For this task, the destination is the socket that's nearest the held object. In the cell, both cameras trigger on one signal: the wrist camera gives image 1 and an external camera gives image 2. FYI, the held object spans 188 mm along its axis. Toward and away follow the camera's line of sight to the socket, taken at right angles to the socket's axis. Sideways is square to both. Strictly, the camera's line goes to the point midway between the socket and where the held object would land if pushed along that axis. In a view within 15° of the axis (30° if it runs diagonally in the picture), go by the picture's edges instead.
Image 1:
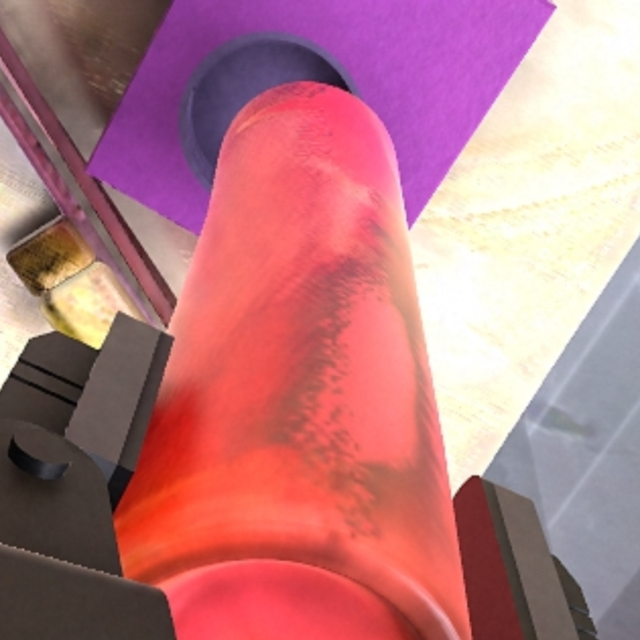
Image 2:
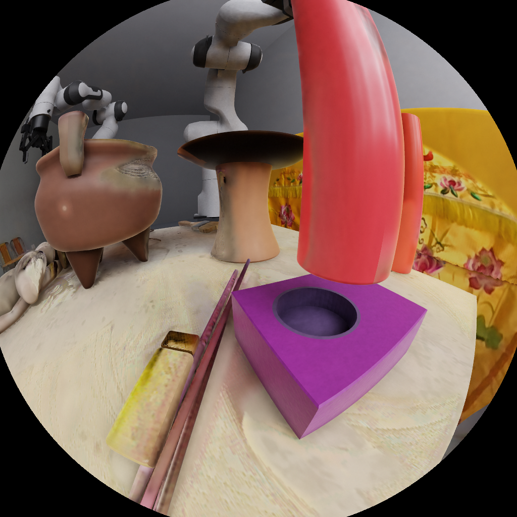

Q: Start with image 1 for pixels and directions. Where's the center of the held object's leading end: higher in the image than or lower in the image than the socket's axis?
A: lower
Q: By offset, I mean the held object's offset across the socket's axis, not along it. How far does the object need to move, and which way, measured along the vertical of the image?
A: 2.7 mm toward the top
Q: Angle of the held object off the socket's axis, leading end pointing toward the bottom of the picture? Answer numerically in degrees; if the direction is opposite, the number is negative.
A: 1
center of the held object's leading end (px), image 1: [307, 170]
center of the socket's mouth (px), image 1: [272, 127]
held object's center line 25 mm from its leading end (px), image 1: [303, 204]
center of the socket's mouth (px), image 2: [317, 307]
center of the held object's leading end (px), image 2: [343, 265]
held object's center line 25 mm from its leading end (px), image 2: [350, 198]
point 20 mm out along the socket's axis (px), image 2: [323, 267]
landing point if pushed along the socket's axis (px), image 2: [332, 316]
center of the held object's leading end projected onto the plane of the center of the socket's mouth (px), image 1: [310, 140]
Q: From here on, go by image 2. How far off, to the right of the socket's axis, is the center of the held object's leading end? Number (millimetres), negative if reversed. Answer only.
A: 7.9
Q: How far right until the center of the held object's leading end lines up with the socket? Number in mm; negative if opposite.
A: -7.9
